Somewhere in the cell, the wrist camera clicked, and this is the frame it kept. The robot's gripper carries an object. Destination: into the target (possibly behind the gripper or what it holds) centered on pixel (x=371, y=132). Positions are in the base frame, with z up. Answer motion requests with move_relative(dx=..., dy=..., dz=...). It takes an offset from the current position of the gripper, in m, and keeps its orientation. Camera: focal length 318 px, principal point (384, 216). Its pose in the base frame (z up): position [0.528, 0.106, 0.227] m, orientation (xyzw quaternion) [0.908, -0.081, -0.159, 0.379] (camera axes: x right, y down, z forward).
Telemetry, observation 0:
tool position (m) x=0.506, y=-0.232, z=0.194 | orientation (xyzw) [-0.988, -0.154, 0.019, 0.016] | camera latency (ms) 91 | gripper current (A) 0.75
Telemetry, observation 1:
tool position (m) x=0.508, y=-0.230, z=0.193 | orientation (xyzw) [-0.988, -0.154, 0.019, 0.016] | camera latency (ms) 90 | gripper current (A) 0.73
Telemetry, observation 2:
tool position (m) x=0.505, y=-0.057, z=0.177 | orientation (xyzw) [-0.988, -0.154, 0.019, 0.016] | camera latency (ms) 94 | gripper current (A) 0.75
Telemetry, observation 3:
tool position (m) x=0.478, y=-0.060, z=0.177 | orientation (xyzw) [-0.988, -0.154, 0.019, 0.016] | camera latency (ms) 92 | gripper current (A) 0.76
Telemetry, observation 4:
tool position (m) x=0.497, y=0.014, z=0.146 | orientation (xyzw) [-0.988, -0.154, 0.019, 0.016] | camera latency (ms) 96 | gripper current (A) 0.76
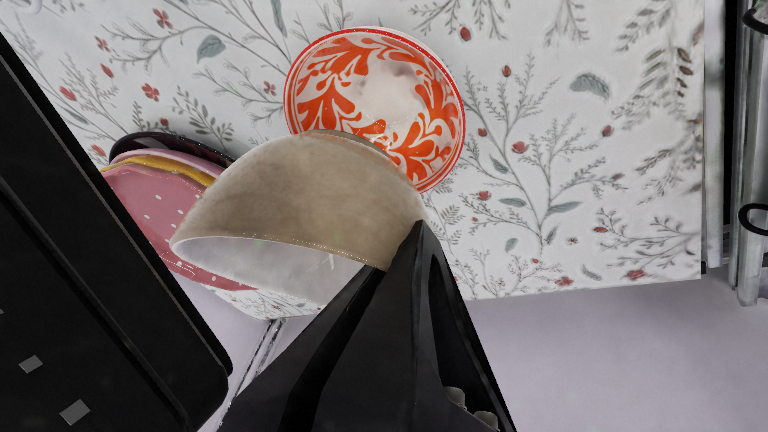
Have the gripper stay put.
move_relative(dx=0.000, dy=0.000, dz=0.000)

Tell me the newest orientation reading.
[-0.988, -0.154, 0.019, 0.016]
